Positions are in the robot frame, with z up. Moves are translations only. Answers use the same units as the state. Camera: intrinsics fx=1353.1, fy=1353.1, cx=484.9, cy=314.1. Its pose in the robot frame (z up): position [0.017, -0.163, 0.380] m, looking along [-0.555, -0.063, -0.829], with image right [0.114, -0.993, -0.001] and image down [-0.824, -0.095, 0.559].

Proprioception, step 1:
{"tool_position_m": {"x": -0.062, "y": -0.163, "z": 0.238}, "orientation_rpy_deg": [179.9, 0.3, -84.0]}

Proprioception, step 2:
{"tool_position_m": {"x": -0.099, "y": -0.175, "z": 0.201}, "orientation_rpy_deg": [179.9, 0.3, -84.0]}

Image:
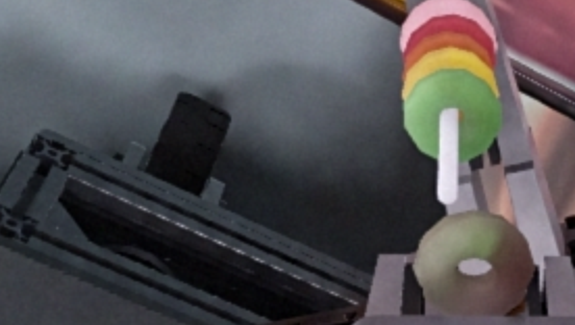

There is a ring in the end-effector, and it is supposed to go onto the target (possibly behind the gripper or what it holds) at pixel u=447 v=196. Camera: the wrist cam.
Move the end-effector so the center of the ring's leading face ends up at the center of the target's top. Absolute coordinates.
{"x": -0.099, "y": -0.170, "z": 0.184}
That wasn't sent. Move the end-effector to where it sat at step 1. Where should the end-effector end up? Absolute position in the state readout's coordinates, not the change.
{"x": -0.062, "y": -0.163, "z": 0.238}
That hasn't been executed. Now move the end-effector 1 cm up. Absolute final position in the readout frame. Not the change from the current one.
{"x": -0.099, "y": -0.175, "z": 0.211}
